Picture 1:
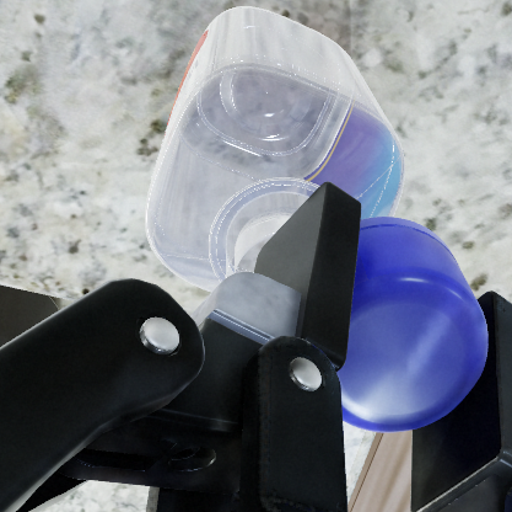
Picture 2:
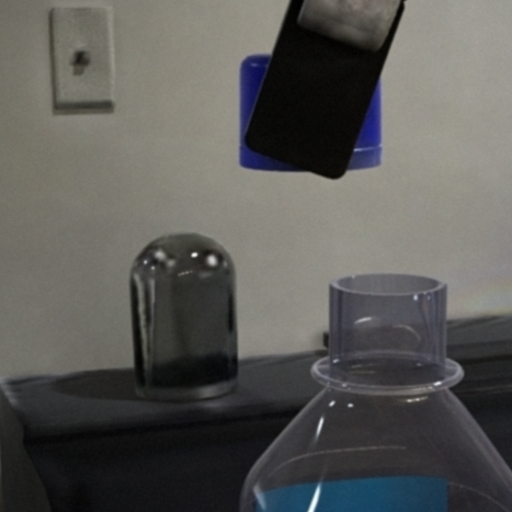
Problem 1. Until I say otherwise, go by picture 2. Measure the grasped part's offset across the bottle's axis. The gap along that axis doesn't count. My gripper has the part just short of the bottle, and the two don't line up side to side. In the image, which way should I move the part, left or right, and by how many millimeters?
Right, 16.6 mm
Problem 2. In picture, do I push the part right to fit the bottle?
Yes
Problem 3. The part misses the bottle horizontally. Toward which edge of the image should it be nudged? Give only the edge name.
right
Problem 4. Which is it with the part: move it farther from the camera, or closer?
Move it closer to the camera, 6.2 mm.
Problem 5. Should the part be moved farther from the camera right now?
No
